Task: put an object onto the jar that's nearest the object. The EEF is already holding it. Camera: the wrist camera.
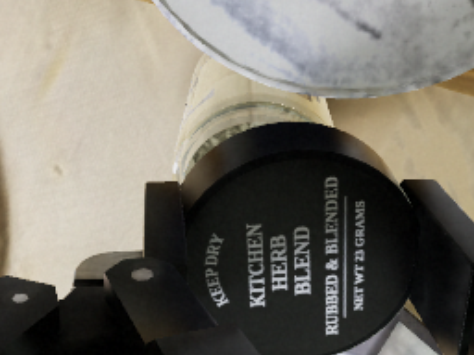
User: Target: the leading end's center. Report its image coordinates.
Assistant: (285, 228)
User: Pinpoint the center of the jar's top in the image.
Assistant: (257, 194)
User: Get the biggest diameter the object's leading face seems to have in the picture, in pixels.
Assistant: 236
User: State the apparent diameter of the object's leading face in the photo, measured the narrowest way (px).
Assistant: 201
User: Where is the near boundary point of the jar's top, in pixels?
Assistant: (252, 114)
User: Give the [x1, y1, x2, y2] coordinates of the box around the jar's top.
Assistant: [174, 116, 343, 268]
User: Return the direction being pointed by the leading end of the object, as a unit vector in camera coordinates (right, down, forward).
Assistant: [0.02, -0.39, 0.92]
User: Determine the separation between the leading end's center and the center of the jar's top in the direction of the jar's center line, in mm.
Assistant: 38.8
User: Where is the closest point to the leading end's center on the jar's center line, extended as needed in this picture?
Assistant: (259, 267)
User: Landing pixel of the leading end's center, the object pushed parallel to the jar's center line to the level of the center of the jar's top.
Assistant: (278, 161)
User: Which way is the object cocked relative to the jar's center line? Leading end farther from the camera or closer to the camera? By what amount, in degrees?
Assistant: 4° closer
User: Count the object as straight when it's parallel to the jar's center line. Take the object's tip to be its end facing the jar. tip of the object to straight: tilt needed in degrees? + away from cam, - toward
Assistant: +4°
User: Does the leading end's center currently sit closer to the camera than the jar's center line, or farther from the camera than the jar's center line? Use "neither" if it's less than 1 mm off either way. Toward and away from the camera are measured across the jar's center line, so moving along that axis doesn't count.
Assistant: closer
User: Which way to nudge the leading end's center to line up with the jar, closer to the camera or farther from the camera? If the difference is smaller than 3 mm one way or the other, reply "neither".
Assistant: farther
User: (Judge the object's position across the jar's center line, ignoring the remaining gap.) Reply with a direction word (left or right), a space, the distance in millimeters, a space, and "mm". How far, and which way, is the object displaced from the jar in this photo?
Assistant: right 5.8 mm
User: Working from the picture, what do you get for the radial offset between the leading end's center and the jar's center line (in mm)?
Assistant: 10.8
